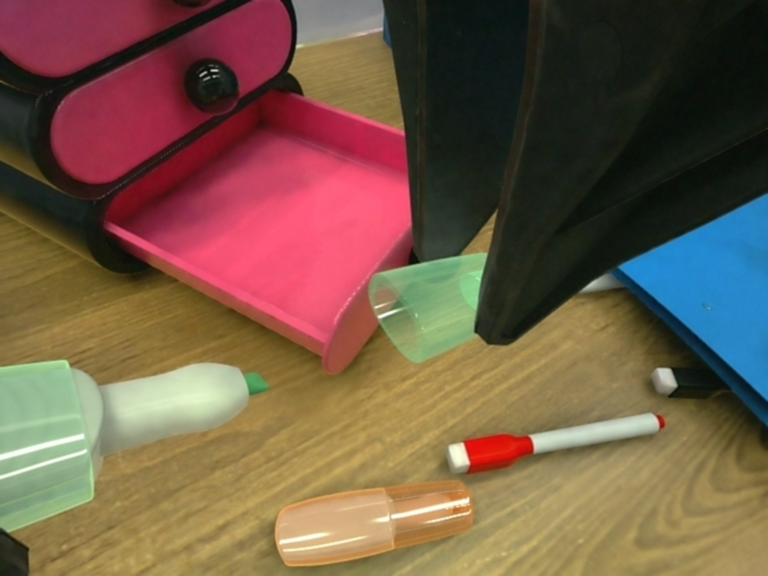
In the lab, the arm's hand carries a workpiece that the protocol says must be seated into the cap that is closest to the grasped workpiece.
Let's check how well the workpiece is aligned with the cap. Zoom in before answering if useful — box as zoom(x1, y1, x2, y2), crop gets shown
zoom(20, 116, 480, 576)
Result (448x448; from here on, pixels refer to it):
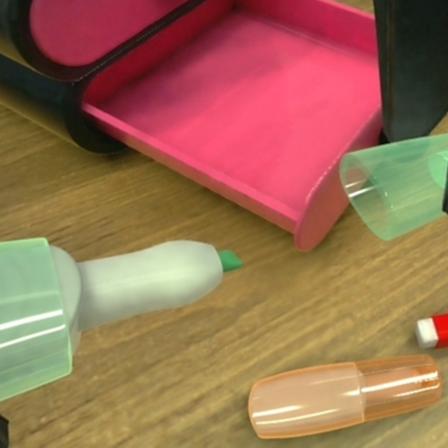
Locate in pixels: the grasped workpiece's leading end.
(239, 257)
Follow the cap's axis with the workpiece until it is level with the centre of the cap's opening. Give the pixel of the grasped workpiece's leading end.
(369, 213)
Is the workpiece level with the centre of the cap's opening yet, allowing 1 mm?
No
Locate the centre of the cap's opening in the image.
(365, 196)
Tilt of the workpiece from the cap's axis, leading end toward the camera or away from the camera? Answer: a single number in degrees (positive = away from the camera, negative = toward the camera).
8.7
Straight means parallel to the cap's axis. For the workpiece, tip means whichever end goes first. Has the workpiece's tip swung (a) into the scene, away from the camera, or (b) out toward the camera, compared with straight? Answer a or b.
a
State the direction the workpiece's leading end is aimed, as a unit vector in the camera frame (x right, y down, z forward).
[0.78, -0.11, 0.61]
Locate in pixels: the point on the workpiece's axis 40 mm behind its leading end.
(10, 312)
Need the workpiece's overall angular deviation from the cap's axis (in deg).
10.3°
